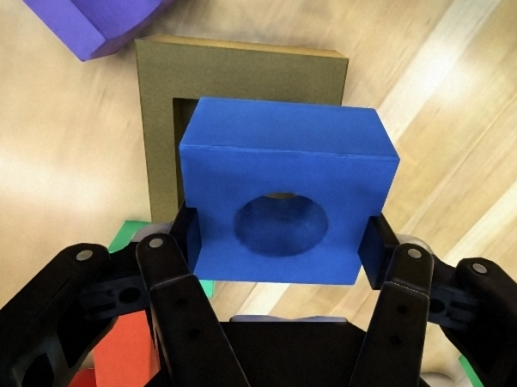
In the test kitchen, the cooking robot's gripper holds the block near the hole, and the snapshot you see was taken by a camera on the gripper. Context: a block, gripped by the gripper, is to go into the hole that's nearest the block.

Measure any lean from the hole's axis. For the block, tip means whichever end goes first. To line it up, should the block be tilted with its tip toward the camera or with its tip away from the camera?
Tilt it 12° with its tip away from the camera.

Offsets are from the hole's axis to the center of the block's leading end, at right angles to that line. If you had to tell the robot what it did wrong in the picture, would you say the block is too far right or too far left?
I'd say it's too far right.

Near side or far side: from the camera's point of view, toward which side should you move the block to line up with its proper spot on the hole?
Far side

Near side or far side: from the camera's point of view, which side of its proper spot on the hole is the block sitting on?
Near side
